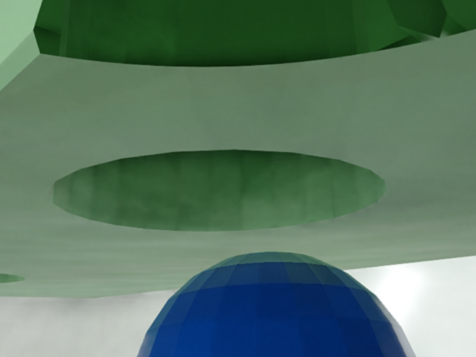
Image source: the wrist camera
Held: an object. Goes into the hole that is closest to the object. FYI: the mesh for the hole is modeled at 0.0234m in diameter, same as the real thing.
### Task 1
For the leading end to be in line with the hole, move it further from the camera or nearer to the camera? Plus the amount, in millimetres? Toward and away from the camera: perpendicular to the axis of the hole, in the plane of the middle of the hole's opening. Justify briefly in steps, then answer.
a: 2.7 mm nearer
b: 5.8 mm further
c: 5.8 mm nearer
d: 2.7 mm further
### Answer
Leading end at (268, 256), hole at (219, 202)
Gap along the axis ≈ 3.2 mm
Pushed straight in, it lands at (266, 217)
Its miss has a component of 15.8 px further from the camera
Scale that way ≈ 2.74 px/mm
Offset = 15.8 / 2.74 = 5.8 mm
Answer: c

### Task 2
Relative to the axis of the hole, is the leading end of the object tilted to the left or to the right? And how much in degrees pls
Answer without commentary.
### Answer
1 deg right

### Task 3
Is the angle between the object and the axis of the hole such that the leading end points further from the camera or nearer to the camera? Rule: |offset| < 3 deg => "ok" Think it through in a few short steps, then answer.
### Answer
If it were straight, the object would be seen about 83° from end-on
It's seen about 76° from end-on
Its back end leans 83 - 76 = 7° nearer to the camera, so its leading end points further from the camera
Answer: further
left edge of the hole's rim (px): (58, 207)
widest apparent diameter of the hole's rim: 338 px
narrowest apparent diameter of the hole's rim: 82 px
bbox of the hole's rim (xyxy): [47, 149, 386, 231]
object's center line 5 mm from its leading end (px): (271, 319)
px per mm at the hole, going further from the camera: 3.2
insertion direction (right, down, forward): [-0.02, -0.96, 0.30]
